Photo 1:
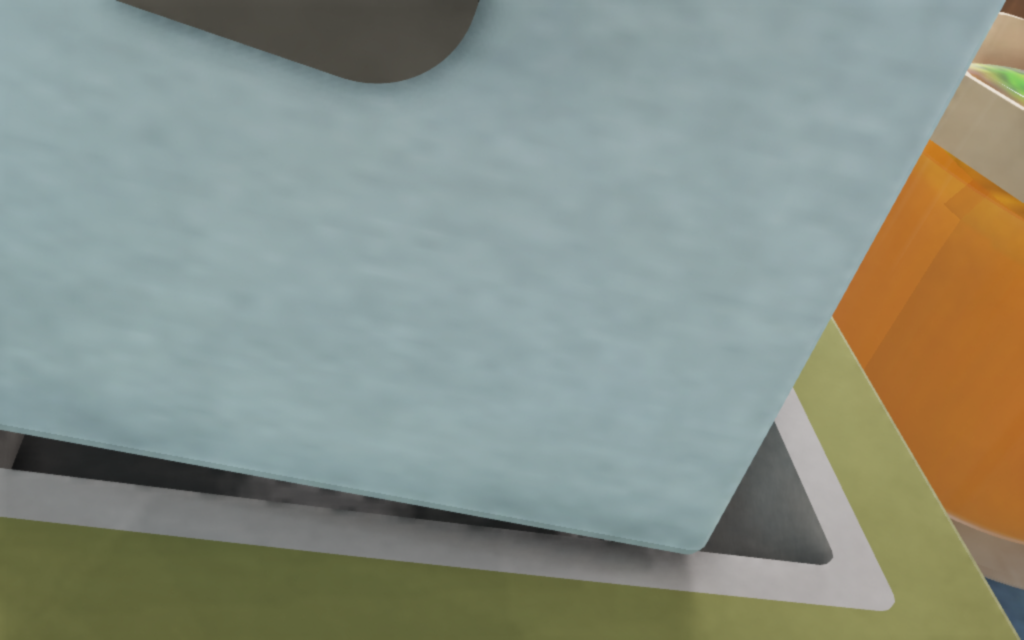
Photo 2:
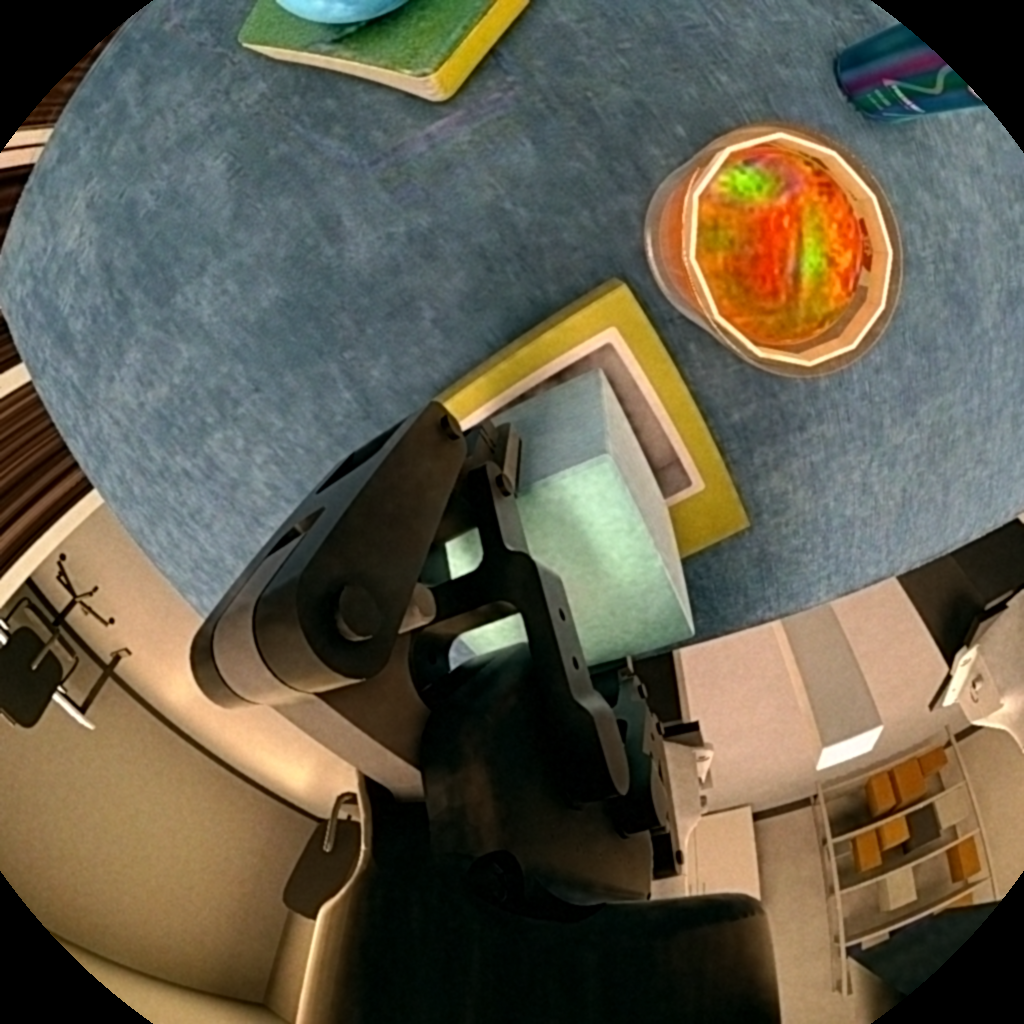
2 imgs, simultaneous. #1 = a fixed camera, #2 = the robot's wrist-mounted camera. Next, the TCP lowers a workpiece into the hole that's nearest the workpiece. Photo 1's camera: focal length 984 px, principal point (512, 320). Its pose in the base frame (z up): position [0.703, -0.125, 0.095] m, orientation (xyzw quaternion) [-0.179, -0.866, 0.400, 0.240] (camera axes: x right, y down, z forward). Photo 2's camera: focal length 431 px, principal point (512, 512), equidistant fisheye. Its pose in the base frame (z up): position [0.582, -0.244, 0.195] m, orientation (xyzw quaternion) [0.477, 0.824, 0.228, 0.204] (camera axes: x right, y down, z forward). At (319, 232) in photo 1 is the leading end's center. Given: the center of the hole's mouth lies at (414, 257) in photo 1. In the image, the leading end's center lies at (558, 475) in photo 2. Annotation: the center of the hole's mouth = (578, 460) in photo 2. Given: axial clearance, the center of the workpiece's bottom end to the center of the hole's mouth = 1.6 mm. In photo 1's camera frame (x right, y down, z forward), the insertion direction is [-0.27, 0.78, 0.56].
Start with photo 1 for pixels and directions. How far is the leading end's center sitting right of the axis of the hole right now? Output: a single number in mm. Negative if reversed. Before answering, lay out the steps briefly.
Leading end at (319, 232), hole at (414, 257)
Gap along the axis ≈ 1.6 mm
Pushed straight in, it lands at (316, 245)
Its miss has a component of 97.7 px left
Scale that way ≈ 9.62 px/mm
Offset = 97.7 / 9.62 = 10.2 mm
Final answer: -10.2
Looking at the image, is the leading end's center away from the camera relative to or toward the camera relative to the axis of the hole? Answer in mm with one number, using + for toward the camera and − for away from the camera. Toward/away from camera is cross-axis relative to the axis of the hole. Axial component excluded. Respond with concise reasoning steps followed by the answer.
Photo 1: leading end at (319, 232), hole at (414, 257)
Photo 2: leading end at (558, 475), hole at (578, 460)
Let g be the gap along the axis, d the offset away from photo 1's camera, and s the offset to the right in photo 1
s ≈ -10.2 mm
In photo 1 it looks -0.1 mm out along the axis: 0.84 g + 0.54 d + 0.03 s = -0.1
In photo 2 it looks 6.2 mm out along the axis: 0.47 g - 0.8 d - 0.37 s = 6.2
Solving: g = 1.6 mm, d = -2.1 mm
Final answer: 2.1
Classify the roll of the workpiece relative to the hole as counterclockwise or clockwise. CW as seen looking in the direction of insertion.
Clockwise
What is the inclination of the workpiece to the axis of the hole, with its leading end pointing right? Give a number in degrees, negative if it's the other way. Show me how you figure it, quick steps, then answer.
Leading end at (319, 232)
10 mm back along its center line: (334, 147)
If it were straight, that would be at (335, 147)
The difference has a component of 1.5 px left
At about 10.54 px/mm, that's 1.5 / 10.54 = 0.1 mm
Its rear end leans asin(0.1 / 10) = 1° that way, so its leading end points right
Final answer: 1
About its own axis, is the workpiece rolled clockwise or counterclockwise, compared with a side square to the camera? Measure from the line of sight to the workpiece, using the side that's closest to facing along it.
Clockwise
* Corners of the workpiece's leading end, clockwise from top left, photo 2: (441, 444), (598, 363), (667, 508), (526, 561)
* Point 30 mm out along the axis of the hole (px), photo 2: (579, 500)
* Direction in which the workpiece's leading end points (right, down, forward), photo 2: [0.13, -0.58, 0.81]
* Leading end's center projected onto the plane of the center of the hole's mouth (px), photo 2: (558, 474)
